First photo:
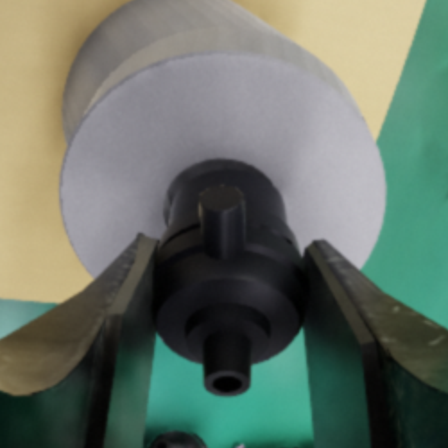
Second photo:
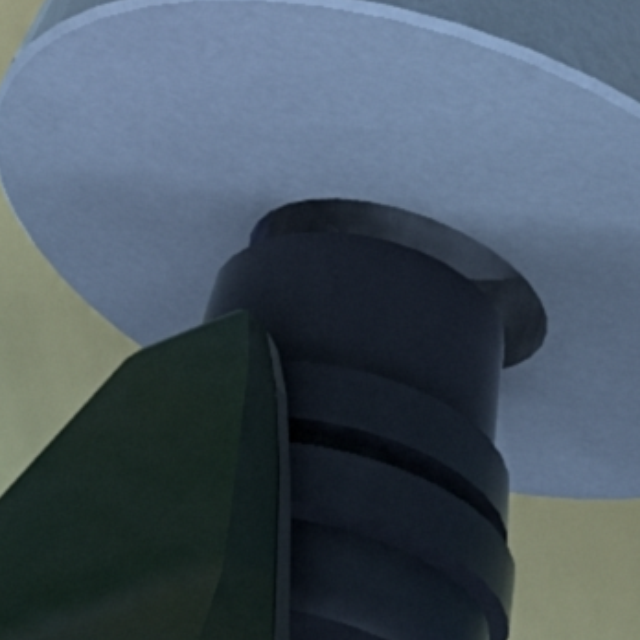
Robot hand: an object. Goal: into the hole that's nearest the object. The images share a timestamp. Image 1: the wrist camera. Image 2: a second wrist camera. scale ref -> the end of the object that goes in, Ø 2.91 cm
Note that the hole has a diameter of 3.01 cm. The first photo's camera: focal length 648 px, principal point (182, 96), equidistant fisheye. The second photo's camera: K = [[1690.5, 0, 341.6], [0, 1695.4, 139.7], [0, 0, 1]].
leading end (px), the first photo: (228, 214)
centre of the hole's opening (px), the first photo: (221, 211)
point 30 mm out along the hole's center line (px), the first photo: (219, 281)
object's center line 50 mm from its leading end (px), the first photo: (227, 382)
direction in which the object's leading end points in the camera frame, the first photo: [0.06, -0.50, 0.86]
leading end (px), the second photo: (356, 323)
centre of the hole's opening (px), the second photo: (395, 290)
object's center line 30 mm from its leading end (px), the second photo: (297, 617)
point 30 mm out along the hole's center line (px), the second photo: (295, 577)
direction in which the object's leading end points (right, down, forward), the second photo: [0.17, -0.76, 0.63]
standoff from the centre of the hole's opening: 4.8 mm
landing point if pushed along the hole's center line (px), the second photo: (371, 281)
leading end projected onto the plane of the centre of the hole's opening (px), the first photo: (228, 205)
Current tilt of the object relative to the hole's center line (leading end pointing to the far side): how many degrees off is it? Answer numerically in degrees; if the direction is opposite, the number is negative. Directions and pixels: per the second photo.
7
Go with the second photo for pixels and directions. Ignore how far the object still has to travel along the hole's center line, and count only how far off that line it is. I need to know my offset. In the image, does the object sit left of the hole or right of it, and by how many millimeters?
Left of it, 2.5 mm
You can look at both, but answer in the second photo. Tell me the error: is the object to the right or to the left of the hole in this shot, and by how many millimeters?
To the left, 2.5 millimeters
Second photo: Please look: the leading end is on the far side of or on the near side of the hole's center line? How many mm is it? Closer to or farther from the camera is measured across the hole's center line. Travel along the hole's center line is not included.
near side, 0.1 mm
